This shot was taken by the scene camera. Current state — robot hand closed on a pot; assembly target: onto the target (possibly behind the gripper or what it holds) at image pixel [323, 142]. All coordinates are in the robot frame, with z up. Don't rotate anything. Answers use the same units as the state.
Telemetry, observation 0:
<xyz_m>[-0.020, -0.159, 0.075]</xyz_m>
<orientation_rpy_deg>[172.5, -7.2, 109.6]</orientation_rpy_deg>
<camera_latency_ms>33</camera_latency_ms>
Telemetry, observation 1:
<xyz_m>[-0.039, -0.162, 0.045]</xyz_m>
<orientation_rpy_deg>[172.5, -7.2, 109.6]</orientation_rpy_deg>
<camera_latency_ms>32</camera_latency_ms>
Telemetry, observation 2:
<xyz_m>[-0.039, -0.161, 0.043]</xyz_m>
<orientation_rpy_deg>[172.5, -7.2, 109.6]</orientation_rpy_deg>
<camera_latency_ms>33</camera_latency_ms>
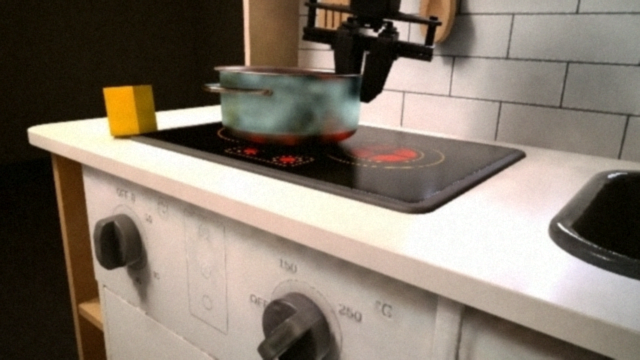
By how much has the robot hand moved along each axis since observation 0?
[-0.019, -0.002, -0.032]

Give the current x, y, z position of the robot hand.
[-0.039, -0.161, 0.043]

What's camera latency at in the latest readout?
33 ms
